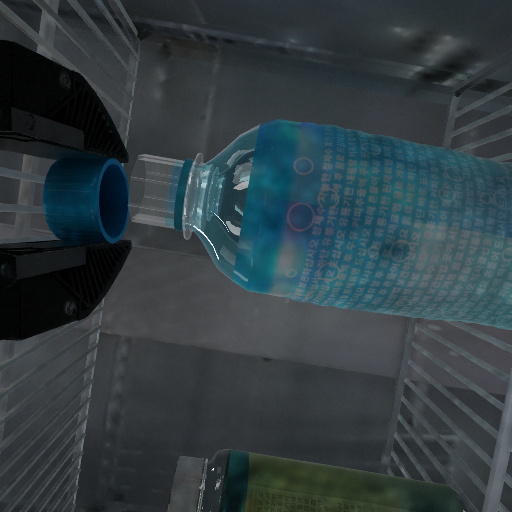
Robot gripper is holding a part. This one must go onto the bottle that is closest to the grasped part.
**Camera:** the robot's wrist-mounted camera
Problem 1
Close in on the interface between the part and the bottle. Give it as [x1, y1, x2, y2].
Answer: [20, 100, 200, 280]
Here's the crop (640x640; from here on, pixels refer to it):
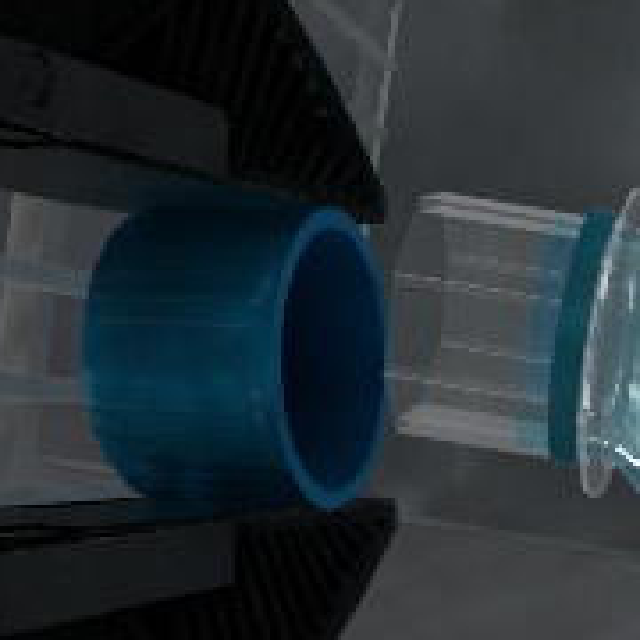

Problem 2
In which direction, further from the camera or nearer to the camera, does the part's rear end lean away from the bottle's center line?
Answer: further

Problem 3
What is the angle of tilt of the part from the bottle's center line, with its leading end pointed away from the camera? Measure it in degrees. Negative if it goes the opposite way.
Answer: -6

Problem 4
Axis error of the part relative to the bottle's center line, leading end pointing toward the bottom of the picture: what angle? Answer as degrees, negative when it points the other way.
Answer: -8
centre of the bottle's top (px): (419, 311)
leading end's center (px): (337, 360)
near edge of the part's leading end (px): (273, 355)
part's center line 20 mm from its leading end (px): (154, 356)
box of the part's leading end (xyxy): [273, 206, 390, 510]
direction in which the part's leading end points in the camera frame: [1.00, 0.03, -0.08]
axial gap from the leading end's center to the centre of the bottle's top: 7.9 mm
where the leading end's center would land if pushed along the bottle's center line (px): (411, 373)
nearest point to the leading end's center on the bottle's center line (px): (344, 298)
